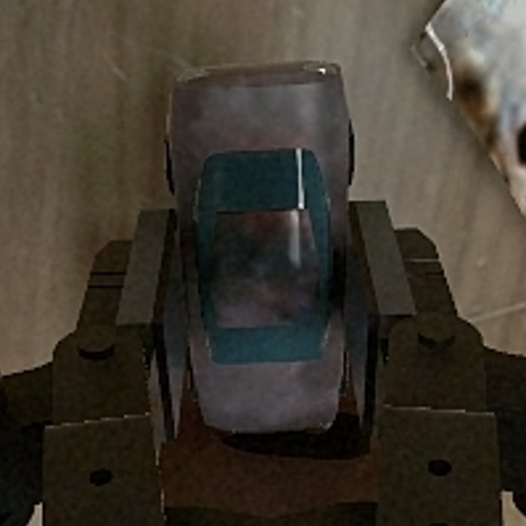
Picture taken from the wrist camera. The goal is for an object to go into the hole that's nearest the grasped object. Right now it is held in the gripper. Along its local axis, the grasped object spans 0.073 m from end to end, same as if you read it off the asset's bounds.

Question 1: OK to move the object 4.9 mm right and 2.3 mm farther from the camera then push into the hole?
No. Tilt the object's tail end 9.1° right, pivoting on its leading end. Then make that move, and guide it straight in.
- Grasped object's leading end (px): (270, 429)
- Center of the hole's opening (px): (294, 432)
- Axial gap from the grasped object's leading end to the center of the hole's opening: 1.7 mm
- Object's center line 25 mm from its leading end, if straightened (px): (288, 328)
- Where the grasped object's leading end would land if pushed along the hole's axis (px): (269, 435)
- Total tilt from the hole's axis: 9.1°
